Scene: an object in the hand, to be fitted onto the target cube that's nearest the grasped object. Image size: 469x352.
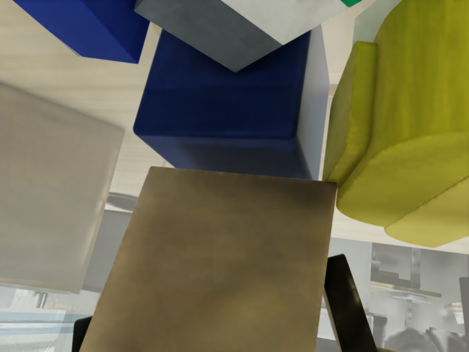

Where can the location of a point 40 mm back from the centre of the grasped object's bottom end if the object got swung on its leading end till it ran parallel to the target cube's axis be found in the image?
(224, 341)

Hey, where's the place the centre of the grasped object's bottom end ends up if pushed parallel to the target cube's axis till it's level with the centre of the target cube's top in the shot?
(254, 172)

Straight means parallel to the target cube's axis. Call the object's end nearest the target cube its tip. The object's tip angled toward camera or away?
away

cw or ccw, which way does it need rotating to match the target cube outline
ccw

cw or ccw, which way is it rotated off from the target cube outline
cw

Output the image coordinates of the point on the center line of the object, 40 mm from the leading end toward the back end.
(221, 341)

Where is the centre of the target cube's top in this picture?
(232, 168)

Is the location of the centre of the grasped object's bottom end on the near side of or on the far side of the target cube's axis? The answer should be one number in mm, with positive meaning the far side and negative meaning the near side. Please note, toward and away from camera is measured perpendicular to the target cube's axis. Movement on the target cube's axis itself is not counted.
-0.4

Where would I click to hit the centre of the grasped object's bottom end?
(247, 210)

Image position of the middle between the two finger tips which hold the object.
(213, 276)
